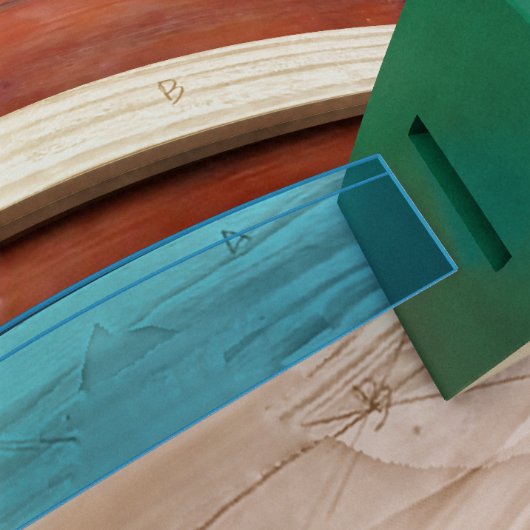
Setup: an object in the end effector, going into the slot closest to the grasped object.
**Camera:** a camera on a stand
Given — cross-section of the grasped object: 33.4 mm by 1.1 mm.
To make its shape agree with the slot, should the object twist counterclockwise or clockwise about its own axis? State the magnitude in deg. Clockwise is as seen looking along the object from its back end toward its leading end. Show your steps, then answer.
Across its leading end, its midline runs from [379, 152] to [459, 269]
Matched to the slot, that would run from [377, 157] to [462, 266]
So it's rolled about 6° clockwise
=> 6° counterclockwise

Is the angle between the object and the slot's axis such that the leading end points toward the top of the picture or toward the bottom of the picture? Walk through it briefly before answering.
Leading end at [417, 208]
50 mm back along its center line: [207, 309]
If it were straight, that would be at [193, 273]
The difference has a component of 37.3 px toward the bottom of the picture
At about 5.56 px/mm, that's 37.3 / 5.56 = 6.7 mm
Its back end leans asin(6.7 / 50) = 8° that way, so its leading end points toward the top of the picture
=> Up

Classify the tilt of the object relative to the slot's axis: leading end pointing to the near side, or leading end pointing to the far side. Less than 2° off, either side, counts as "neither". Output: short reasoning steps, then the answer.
If it were straight, the object would be seen about 59° from end-on
It's seen about 56° from end-on
Its back end leans 59 - 56 = 3° to the near side, so its leading end points to the far side
=> Far side

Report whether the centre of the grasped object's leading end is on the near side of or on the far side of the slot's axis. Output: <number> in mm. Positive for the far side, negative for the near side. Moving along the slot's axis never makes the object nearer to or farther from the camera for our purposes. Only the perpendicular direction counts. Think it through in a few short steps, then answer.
Leading end at [417, 208], slot at [454, 188]
Gap along the axis ≈ 2.8 mm
Pushed straight in, it lands at [427, 206]
Its miss has a component of 29.9 px to the far side
Scale that way ≈ 2.61 px/mm
Offset = 29.9 / 2.61 = 11.5 mm
=> 11.5
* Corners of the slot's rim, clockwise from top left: [416, 113], [512, 257], [496, 274], [407, 134]
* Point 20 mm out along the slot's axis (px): [368, 209]
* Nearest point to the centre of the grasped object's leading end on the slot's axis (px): [443, 191]
